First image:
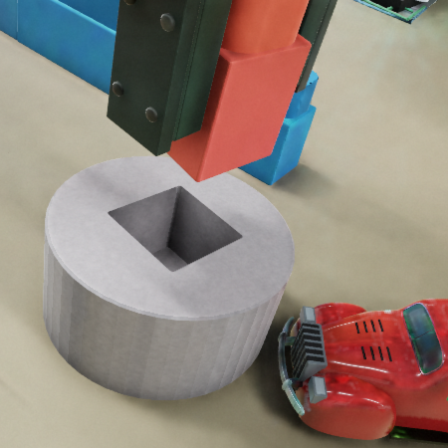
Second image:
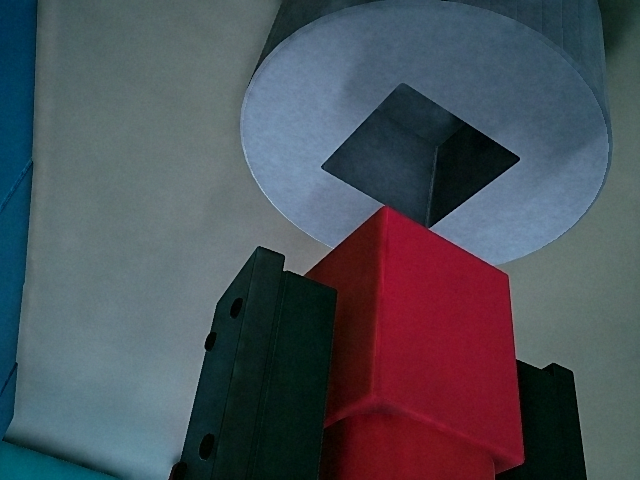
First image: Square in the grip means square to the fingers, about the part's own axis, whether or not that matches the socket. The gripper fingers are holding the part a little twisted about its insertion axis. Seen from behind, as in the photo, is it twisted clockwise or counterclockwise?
Clockwise

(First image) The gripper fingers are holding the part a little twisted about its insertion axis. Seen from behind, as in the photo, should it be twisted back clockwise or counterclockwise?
Counterclockwise

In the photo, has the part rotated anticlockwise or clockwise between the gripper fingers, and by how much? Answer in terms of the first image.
It has rotated 7° clockwise between the fingers.

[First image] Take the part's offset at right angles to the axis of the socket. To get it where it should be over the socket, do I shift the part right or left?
left

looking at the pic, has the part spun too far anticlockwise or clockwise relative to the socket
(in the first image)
clockwise

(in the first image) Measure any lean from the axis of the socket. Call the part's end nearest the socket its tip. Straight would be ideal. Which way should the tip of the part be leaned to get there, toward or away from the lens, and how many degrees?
Toward the lens, 5°

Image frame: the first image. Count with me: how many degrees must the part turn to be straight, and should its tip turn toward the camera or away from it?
5 degrees, toward the camera.

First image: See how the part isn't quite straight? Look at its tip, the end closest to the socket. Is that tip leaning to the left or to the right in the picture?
Left

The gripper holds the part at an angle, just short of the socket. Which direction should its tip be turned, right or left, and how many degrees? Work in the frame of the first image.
Right, 2 degrees

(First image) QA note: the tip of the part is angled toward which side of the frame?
Left
